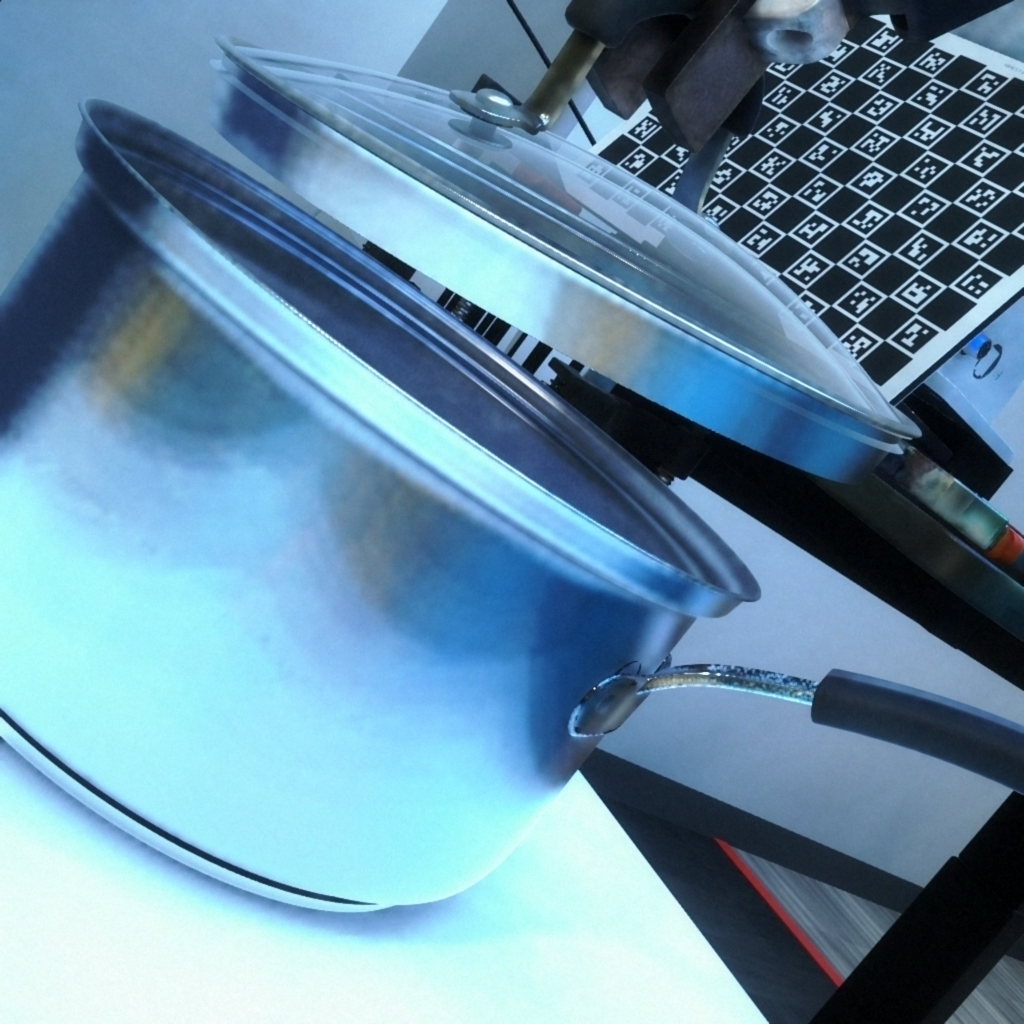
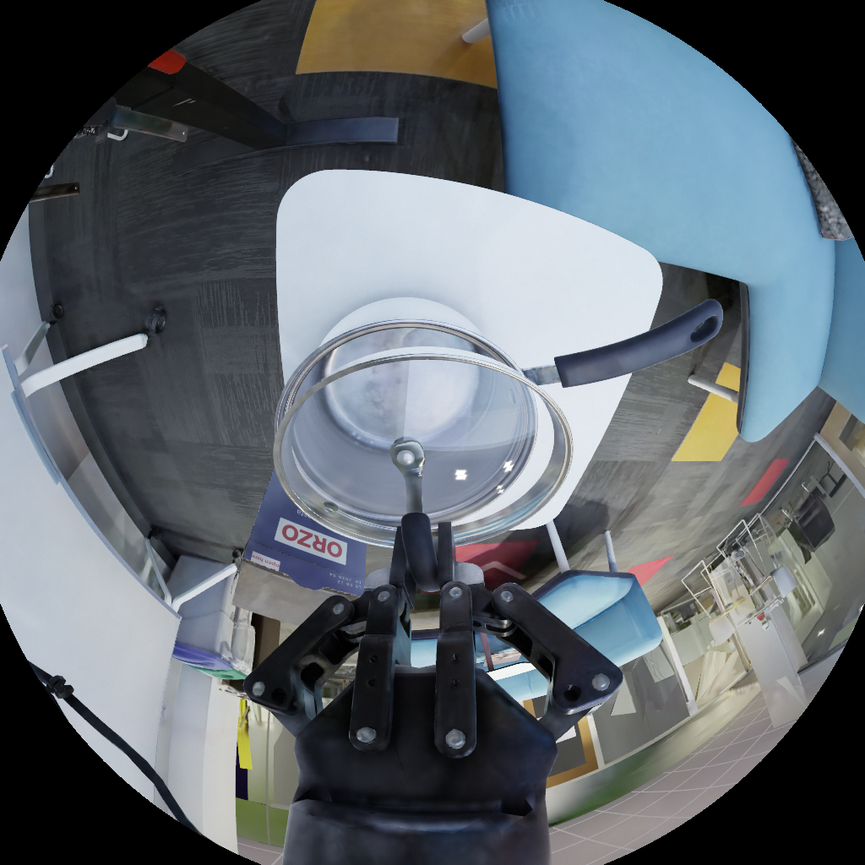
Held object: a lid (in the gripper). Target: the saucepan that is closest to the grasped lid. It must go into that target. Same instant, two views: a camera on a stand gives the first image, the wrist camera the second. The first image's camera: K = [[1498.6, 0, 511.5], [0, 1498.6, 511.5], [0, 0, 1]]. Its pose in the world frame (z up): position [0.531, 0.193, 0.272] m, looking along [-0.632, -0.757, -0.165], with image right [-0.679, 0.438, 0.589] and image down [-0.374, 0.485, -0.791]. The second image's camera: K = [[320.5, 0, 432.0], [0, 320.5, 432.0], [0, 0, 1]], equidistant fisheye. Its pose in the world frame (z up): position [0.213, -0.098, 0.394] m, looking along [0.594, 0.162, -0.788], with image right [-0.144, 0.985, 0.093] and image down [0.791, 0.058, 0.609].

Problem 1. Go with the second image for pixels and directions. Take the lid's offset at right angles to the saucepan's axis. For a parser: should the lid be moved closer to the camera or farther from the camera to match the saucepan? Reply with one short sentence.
It should be moved farther from the camera.
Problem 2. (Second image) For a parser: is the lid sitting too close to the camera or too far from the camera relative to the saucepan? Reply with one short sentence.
It is too close to the camera.
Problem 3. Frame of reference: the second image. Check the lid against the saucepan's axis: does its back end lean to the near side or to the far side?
Far side
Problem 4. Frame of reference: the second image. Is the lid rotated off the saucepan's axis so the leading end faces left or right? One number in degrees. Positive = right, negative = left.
3
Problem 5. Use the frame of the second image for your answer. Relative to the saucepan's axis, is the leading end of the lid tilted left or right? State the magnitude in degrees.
Right, 3°
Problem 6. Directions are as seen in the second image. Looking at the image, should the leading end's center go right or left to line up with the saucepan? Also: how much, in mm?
Left, 9 mm
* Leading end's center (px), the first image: x=542, y=295
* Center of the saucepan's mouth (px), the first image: x=437, y=346
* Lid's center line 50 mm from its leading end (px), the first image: x=658, y=83
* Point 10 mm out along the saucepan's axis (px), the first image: x=464, y=309
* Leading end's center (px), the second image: x=423, y=466
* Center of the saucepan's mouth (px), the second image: x=407, y=451
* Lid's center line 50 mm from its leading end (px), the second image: x=426, y=544
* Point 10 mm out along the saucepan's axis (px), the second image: x=408, y=462
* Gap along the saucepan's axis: 23 mm
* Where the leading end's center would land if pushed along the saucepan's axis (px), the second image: x=421, y=441
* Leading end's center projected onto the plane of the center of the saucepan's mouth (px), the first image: x=480, y=379
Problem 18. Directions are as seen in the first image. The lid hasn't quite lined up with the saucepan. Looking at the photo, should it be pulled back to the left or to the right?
It should be pulled back to the left.
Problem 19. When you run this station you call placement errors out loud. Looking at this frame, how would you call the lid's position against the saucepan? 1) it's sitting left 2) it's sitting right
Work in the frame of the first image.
2
